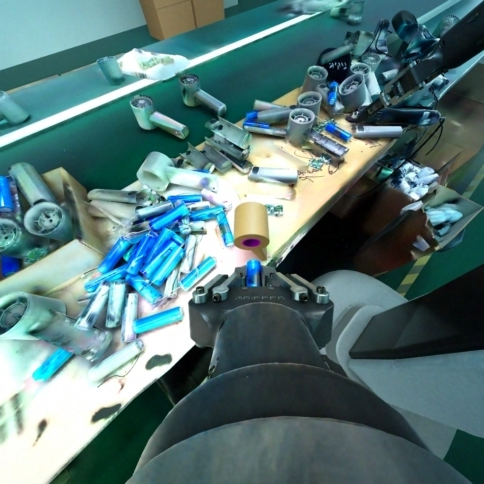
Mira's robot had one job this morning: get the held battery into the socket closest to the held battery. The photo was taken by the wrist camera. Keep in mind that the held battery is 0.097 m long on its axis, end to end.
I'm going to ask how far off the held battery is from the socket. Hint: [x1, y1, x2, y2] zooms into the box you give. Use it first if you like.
[200, 220, 300, 320]
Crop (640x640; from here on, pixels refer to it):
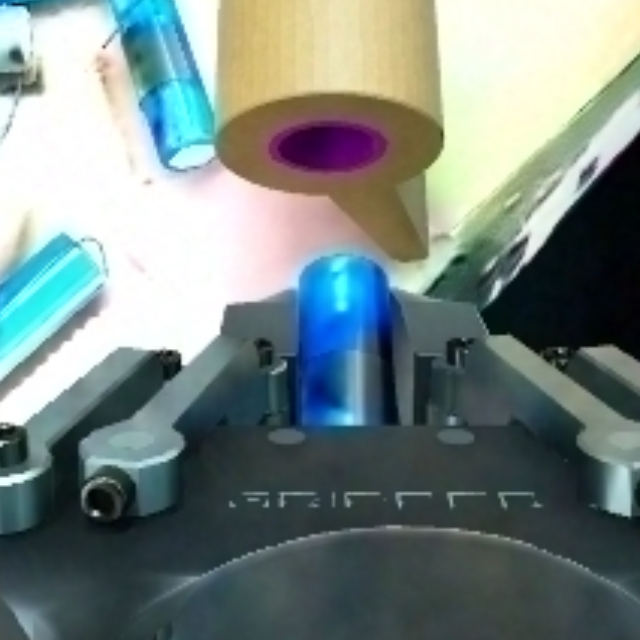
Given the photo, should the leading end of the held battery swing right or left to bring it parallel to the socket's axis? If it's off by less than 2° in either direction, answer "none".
none
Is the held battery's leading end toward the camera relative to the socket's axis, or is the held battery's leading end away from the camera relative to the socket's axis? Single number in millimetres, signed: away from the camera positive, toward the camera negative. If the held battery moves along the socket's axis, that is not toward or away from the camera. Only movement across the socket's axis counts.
-3
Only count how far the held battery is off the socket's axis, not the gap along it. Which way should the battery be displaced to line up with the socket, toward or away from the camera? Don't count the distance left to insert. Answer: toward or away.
away
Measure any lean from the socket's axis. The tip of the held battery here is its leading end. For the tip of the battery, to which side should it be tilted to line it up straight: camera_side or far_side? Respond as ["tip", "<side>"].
["tip", "camera_side"]
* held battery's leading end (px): [342, 278]
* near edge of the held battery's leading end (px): [342, 251]
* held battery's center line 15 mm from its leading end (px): [344, 344]
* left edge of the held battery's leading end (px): [297, 279]
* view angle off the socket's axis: 63°
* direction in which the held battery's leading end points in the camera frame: [0.02, -0.75, 0.66]
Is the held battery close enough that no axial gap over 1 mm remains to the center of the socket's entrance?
no
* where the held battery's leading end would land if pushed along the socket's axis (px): [340, 141]
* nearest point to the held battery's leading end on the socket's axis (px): [330, 284]
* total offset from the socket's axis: 4 mm
